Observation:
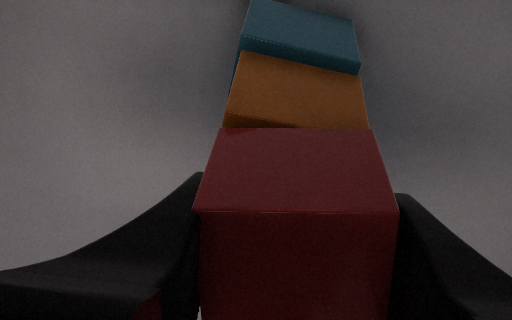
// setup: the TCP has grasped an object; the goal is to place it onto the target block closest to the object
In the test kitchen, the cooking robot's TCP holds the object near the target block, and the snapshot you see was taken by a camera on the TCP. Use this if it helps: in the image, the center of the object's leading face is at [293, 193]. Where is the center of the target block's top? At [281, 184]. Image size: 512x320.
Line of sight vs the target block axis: 37 degrees
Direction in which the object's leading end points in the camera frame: [0.07, -0.45, 0.89]
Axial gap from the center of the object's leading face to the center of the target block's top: 4.8 mm
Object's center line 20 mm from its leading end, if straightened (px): [291, 244]
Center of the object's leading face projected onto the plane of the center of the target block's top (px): [294, 183]

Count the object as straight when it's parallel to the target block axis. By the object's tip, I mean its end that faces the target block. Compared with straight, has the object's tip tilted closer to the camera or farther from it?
Farther from the camera.

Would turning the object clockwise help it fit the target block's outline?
Yes.

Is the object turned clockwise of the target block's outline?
No.

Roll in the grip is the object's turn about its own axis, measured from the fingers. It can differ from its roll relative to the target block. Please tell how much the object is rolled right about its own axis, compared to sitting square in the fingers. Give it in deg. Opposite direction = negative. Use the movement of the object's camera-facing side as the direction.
-6
